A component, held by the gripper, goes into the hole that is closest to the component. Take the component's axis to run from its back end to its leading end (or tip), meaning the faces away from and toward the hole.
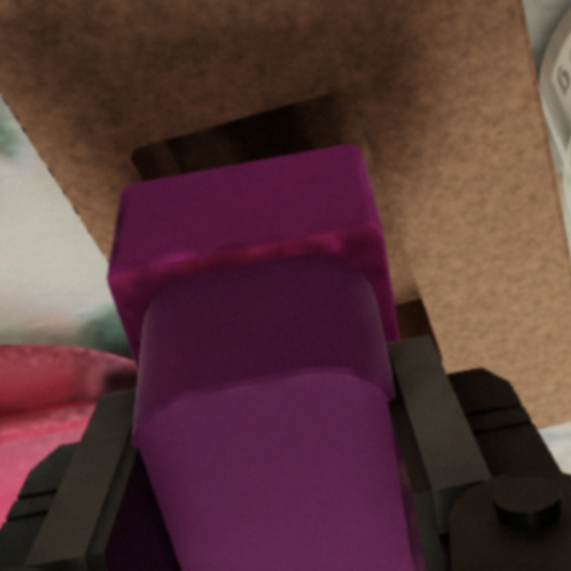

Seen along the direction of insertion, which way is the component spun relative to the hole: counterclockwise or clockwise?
It's spun clockwise.

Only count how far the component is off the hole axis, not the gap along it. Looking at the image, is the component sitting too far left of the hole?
Yes

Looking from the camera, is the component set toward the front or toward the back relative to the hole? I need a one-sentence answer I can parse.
It is set toward the front.

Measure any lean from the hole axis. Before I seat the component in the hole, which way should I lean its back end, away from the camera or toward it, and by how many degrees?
Away from the camera, by 10.2 degrees.
